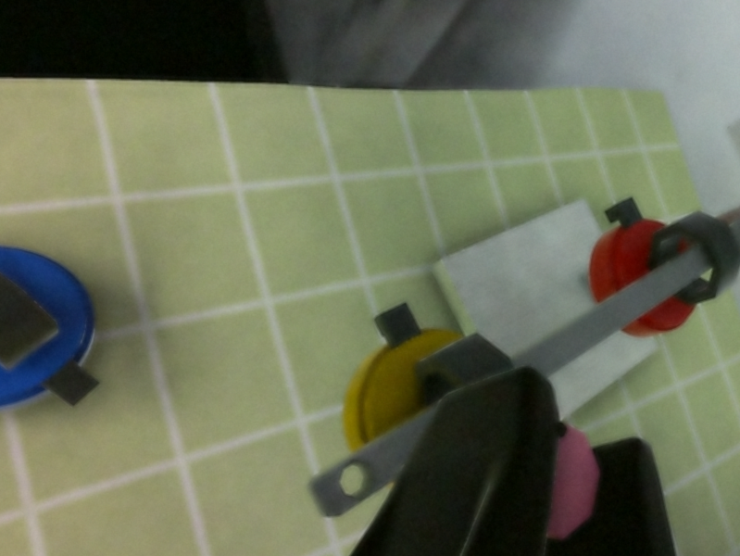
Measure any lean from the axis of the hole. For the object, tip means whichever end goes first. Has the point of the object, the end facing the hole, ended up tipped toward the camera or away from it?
Toward the camera
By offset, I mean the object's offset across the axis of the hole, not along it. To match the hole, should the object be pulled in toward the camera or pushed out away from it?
Pulled in
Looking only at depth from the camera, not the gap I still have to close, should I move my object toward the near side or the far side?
Toward the near side.
